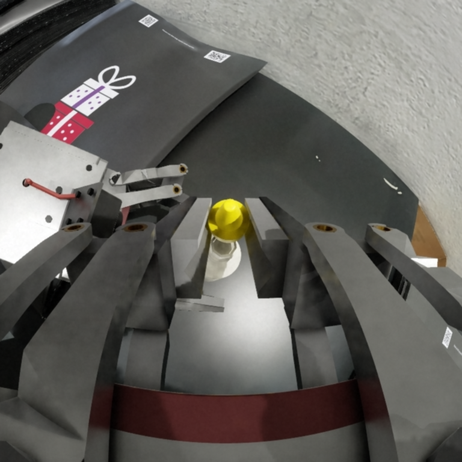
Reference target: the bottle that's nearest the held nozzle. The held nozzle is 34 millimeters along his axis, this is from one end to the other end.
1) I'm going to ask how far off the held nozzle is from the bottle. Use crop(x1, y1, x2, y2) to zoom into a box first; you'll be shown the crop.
crop(170, 170, 280, 280)
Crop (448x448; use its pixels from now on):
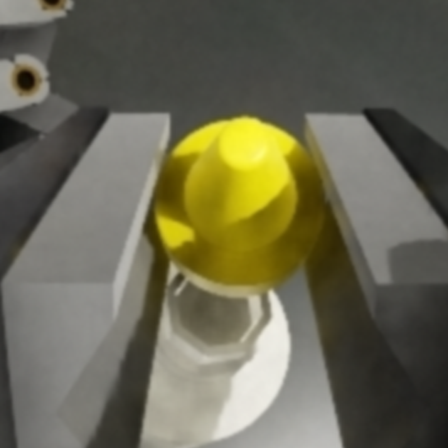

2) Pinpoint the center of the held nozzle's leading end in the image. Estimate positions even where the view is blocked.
[237, 220]

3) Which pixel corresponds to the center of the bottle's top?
[219, 303]

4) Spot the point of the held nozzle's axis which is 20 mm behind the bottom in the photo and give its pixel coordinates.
[241, 180]

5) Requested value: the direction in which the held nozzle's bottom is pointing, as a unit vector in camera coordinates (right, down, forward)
[-0.03, 0.18, 0.98]

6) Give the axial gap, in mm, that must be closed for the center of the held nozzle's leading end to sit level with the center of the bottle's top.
Can't tell exactly from nearly end-on: roughly 2 to 16 mm. A side view would settle it.

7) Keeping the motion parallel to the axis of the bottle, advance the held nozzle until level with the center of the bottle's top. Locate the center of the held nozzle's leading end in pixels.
[222, 247]

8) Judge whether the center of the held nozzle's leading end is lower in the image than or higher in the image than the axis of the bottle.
higher

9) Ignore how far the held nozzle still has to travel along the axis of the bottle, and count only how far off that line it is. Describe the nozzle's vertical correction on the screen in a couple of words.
Move it down

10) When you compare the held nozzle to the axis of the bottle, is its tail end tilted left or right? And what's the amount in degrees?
8.0° left

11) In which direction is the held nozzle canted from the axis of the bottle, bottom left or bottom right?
right

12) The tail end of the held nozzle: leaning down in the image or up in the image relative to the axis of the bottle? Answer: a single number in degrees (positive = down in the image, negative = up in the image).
3.3

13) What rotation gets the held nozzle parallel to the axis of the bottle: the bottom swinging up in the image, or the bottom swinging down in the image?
down
